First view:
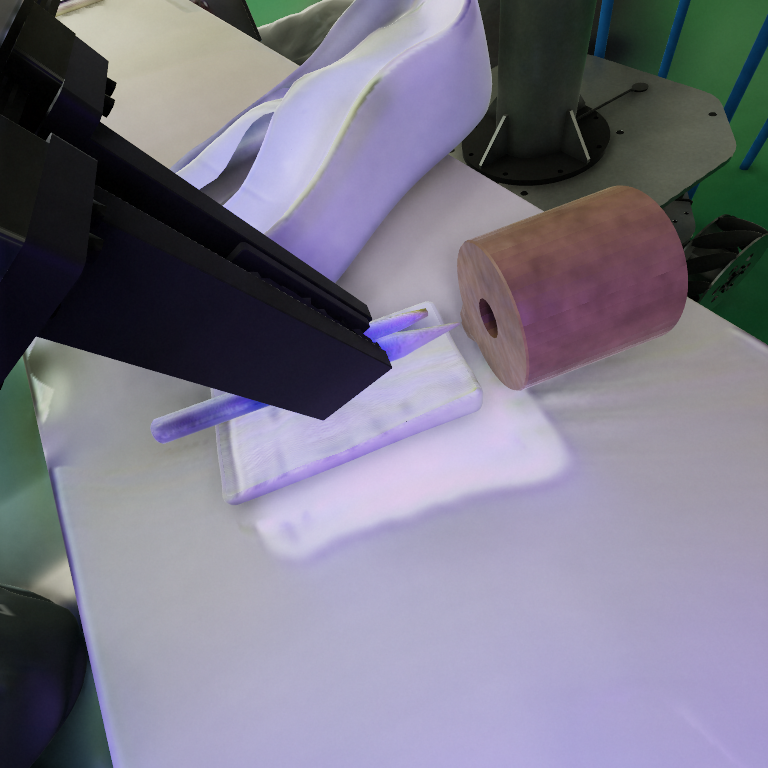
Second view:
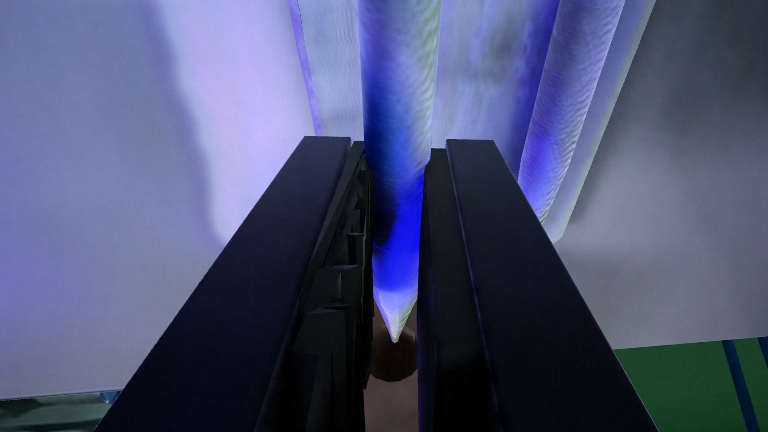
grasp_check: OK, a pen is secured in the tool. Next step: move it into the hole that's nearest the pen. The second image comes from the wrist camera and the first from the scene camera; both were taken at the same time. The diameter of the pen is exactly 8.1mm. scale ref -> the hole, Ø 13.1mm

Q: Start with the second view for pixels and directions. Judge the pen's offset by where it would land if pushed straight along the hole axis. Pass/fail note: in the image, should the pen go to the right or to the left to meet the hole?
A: To the left
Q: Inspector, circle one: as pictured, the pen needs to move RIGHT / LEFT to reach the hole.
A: Left
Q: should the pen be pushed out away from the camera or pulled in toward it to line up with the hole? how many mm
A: pushed out away from the camera, 2 mm
